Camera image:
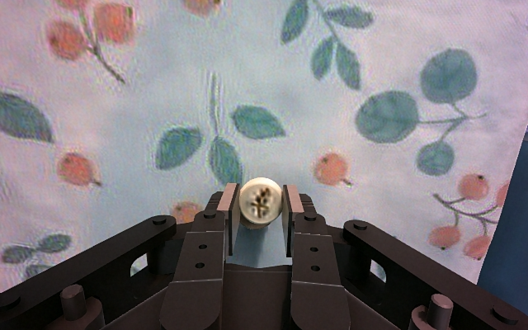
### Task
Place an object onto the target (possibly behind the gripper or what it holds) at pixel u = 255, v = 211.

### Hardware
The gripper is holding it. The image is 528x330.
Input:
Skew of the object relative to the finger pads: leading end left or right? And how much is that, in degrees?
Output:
right, 1 degree
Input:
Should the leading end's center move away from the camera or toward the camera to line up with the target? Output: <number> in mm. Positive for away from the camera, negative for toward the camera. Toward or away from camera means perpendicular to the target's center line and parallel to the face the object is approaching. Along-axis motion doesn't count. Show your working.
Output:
Leading end at (261, 197), target at (255, 211)
Gap along the axis ≈ 3.2 mm
Pushed straight on, it lands at (261, 195)
Its miss has a component of 17.0 px toward the camera
Scale that way ≈ 1.61 px/mm
Offset = 17.0 / 1.61 = 10.6 mm
Final answer: +10.6
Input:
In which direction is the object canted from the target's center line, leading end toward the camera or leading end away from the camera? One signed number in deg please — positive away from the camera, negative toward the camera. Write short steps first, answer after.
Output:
Leading end at (261, 197)
10 mm back along its center line: (261, 203)
If it were straight, that would be at (260, 205)
The difference has a component of 1.3 px toward the camera
At about 1.75 px/mm, that's 1.3 / 1.75 = 0.7 mm
Its back end leans asin(0.7 / 10) = 4° that way, so its leading end points away from the camera
Final answer: +4
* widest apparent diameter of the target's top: 41 px
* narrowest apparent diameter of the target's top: 37 px
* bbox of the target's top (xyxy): [234, 192, 275, 230]
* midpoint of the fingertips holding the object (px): (261, 205)
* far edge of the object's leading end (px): (258, 217)
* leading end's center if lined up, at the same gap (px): (254, 214)
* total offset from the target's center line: 10.9 mm
